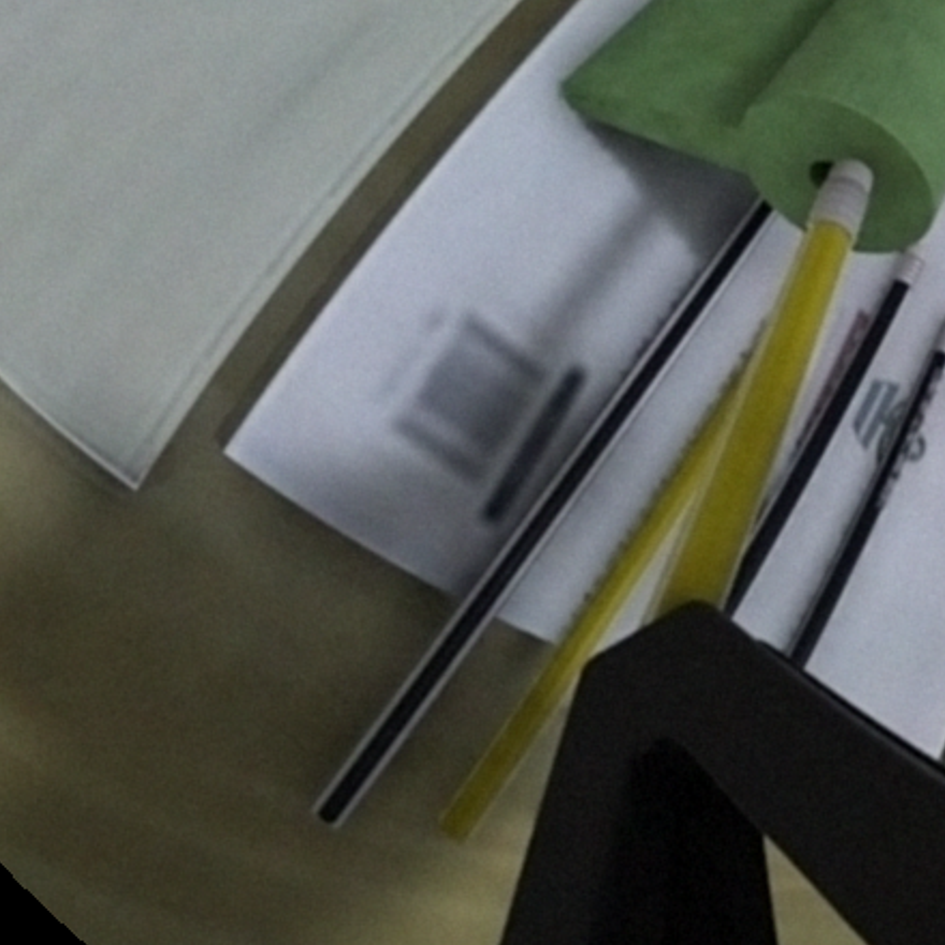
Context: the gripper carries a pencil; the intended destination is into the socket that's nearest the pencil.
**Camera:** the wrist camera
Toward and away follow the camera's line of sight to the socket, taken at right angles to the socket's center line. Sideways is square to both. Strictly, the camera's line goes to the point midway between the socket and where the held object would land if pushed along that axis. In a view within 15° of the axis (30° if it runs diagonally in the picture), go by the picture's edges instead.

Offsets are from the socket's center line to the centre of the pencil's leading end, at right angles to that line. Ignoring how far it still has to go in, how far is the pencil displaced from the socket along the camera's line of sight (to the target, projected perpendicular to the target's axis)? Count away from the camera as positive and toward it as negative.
-5.8 mm
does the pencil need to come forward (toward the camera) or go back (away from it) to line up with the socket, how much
back, 5.8 mm
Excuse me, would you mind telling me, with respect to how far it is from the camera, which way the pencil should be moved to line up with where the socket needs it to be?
Farther from the camera
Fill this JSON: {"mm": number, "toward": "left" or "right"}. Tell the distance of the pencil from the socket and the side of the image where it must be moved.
{"mm": 2.1, "toward": "left"}
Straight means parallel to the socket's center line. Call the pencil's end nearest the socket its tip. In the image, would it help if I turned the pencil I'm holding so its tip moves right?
Yes
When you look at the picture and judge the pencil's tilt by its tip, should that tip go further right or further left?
The tip should go further right.
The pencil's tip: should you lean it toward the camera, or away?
toward
